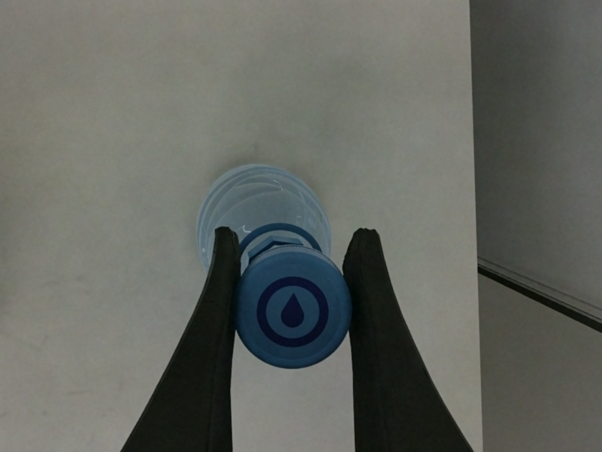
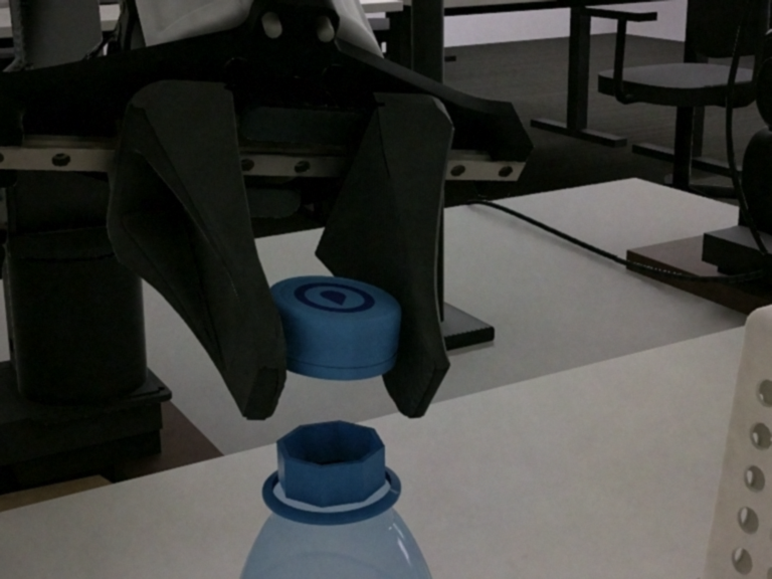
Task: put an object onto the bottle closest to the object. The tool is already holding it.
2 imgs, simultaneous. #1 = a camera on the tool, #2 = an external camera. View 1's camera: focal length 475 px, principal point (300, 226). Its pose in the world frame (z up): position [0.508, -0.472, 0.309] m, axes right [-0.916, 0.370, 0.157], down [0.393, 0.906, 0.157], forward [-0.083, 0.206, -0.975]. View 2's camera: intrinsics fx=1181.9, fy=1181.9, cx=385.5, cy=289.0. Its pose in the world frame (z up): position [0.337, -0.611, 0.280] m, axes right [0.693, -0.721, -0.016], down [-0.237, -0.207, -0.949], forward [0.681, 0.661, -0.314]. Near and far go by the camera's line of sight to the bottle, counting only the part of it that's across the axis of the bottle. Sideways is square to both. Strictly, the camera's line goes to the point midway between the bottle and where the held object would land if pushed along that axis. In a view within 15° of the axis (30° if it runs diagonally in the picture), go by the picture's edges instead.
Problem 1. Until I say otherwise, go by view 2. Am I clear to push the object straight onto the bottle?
Not yet. Swing the object's rear end 8 degrees left, pivoting on its leading end. Then push it straight on.
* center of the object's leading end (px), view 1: (292, 299)
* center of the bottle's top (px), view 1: (282, 277)
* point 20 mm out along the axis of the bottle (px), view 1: (290, 296)
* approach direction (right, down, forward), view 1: [-0.16, -0.16, 0.98]
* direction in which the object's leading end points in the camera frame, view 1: [-0.03, -0.08, 1.00]
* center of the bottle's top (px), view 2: (330, 443)
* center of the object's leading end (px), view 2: (327, 351)
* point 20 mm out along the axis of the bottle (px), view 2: (328, 363)
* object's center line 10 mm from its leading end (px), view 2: (332, 311)
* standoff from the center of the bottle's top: 23 mm
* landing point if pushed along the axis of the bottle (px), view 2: (330, 442)
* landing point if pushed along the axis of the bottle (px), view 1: (282, 278)
